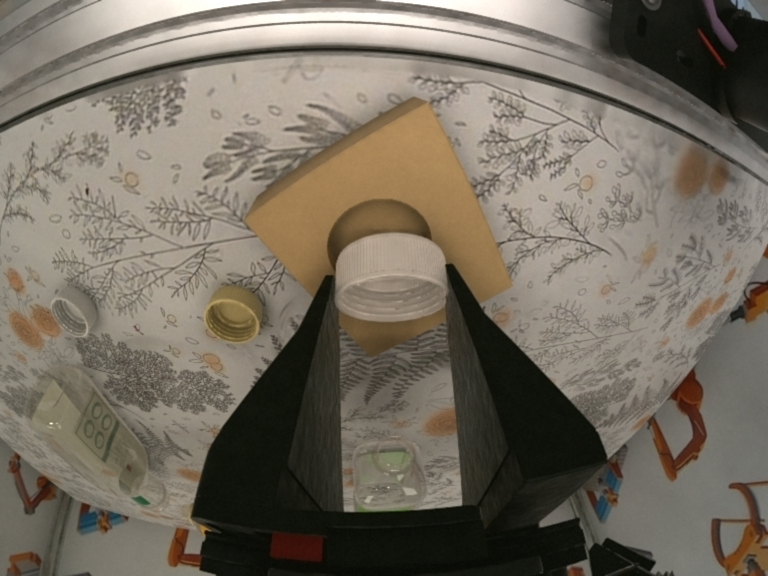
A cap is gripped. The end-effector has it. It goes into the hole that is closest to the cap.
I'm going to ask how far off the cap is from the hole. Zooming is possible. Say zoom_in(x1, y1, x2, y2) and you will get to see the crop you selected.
zoom_in(280, 110, 480, 310)
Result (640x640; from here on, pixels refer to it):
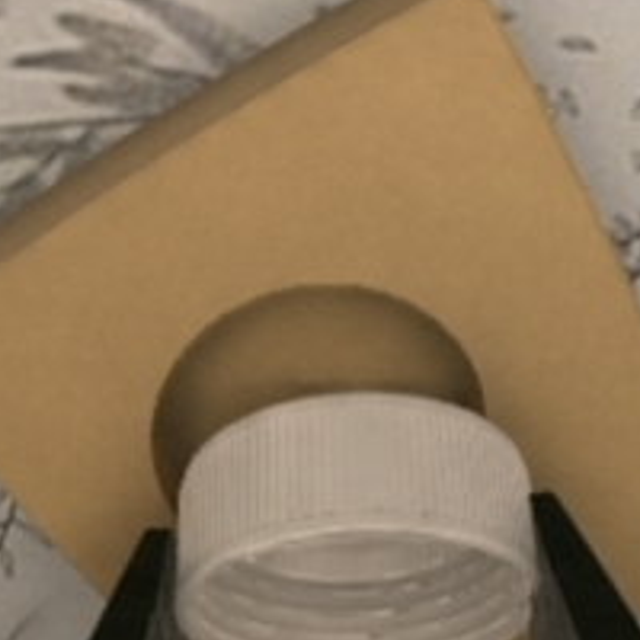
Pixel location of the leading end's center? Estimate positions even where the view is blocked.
[354, 483]
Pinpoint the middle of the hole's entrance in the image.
[320, 441]
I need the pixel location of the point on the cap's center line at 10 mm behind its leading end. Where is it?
[358, 561]
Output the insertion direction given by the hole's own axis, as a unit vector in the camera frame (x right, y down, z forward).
[-0.12, -0.59, 0.80]
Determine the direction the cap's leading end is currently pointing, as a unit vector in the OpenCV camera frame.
[-0.04, -0.90, 0.43]
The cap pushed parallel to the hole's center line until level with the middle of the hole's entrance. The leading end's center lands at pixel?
[344, 446]
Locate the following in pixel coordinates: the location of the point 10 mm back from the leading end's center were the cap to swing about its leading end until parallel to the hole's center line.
[366, 532]
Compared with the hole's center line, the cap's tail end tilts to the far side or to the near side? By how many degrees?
27 deg to the far side
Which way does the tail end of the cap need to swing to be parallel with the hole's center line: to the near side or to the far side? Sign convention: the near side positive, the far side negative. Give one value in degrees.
27
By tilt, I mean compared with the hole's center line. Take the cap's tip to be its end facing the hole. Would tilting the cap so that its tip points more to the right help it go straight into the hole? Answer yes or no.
no
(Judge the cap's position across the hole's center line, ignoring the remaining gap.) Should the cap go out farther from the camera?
No
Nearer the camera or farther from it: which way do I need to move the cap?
Nearer the camera.
